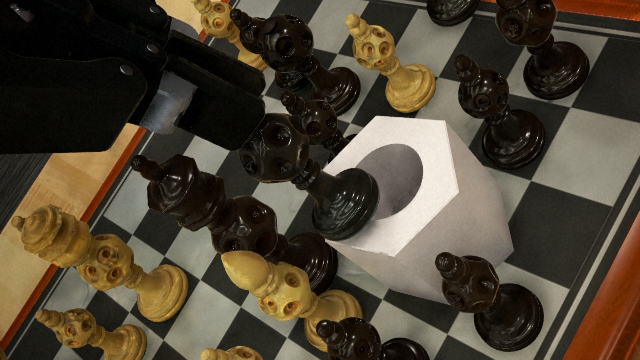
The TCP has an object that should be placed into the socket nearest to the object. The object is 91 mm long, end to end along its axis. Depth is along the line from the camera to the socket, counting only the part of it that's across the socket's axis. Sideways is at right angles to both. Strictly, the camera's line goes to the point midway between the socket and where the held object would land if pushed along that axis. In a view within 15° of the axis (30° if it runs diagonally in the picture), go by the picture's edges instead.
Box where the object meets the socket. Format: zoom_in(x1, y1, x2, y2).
zoom_in(170, 50, 470, 350)
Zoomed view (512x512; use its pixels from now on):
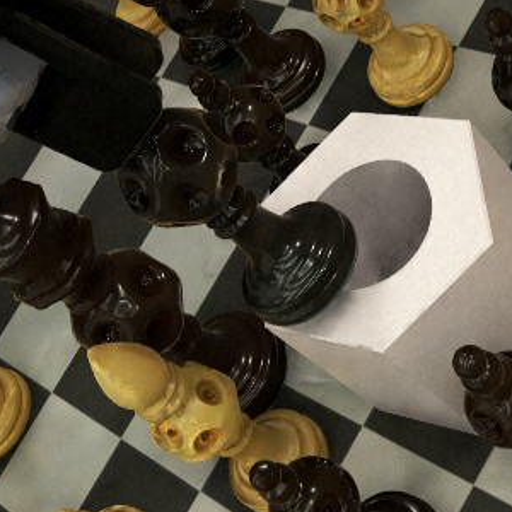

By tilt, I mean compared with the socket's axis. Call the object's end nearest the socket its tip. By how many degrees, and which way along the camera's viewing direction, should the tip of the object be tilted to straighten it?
12° away from the camera

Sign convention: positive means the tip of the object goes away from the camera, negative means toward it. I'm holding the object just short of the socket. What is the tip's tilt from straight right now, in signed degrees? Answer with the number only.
-12

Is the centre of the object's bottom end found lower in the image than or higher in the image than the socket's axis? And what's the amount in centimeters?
lower, 1.77 cm

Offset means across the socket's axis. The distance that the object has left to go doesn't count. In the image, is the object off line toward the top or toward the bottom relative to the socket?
Toward the bottom

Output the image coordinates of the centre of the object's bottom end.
[308, 271]

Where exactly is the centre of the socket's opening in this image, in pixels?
[364, 223]

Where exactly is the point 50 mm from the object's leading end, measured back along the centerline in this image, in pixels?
[161, 157]

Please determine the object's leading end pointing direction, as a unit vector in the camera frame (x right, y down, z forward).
[0.66, 0.52, 0.54]

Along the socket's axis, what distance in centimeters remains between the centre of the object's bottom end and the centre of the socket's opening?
0.49 cm

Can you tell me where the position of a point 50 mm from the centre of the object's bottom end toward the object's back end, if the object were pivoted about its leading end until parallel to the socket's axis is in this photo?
[186, 171]

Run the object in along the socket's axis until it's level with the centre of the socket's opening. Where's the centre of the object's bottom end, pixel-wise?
[318, 279]
